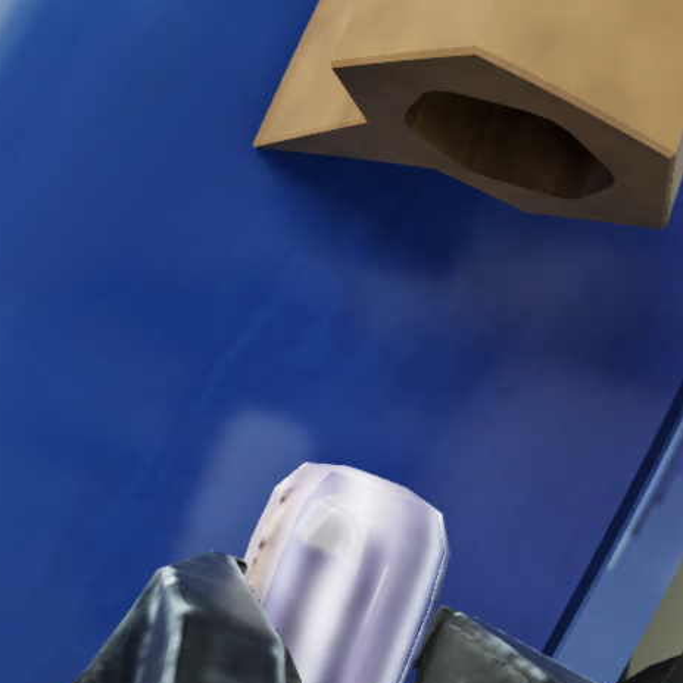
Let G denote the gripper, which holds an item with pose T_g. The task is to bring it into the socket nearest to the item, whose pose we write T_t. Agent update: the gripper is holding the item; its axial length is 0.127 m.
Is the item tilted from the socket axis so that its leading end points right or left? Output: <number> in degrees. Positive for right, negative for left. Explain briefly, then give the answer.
Leading end at x=377, y=477
10 mm back along its center line: x=338, y=582
If it were straight, that would be at x=338, y=581
The difference has a component of 0.8 px right
At about 11.14 px/mm, that's 0.8 / 11.14 = 0.1 mm
Its rear end leans asin(0.1 / 10) = 1° that way, so its leading end points left
So: -1
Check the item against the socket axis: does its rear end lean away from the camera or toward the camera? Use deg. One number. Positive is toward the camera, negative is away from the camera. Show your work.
If it were straight, the item would be seen about 93° from end-on
It's seen about 88° from end-on
Its rear end leans 93 - 88 = 5° toward the camera, so its leading end points away from the camera
So: 5
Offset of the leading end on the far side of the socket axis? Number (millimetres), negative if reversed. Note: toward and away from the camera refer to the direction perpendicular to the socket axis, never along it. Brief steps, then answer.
Leading end at x=377, y=477, socket at x=506, y=148
Gap along the axis ≈ 33.7 mm
Pushed straight in, it lands at x=509, y=139
Its miss has a component of 9.5 px toward the camera
Scale that way ≈ 3.64 px/mm
Offset = 9.5 / 3.64 = 2.6 mm
So: -2.6
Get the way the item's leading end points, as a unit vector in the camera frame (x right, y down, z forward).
[0.35, -0.94, 0.03]
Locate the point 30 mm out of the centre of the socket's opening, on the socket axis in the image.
x=393, y=439
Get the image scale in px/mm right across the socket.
10.5
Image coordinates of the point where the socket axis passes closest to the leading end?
x=379, y=476
